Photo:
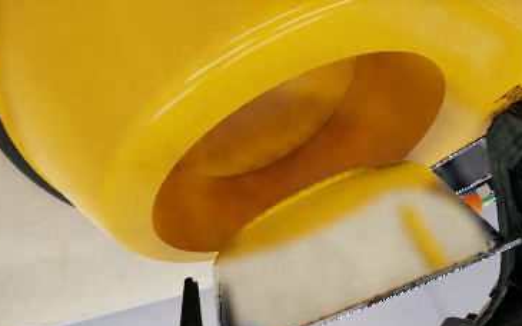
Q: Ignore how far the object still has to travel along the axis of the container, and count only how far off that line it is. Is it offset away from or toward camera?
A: Away
